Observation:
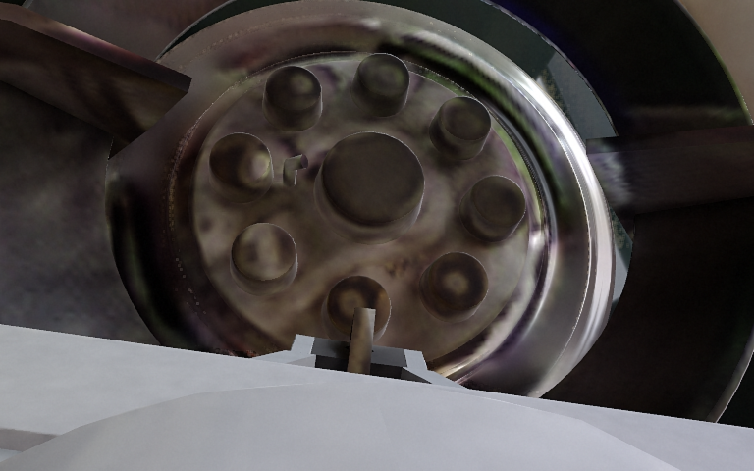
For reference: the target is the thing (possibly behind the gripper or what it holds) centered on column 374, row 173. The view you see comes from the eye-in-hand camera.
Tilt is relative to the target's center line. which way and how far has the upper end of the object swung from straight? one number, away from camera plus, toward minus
-2.0°
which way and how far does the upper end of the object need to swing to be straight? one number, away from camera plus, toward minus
+2.0°
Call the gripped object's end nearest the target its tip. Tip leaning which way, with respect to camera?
Away from the camera.
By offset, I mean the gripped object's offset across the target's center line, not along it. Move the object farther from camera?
Yes
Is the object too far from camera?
No
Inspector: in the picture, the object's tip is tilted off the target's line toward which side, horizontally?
Right
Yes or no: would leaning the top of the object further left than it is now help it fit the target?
no
